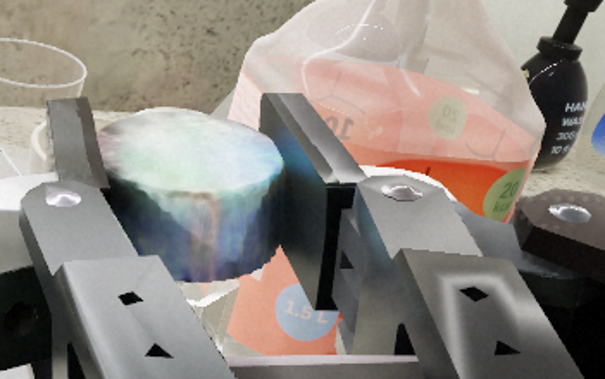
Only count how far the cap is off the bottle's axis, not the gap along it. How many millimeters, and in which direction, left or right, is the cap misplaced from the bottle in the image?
2.0 mm, right
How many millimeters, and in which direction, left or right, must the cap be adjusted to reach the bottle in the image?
2.0 mm, left
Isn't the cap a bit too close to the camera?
No
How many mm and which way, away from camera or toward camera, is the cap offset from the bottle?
1.8 mm away from the camera.
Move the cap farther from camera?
No
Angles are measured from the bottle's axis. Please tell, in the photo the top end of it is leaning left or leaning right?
left
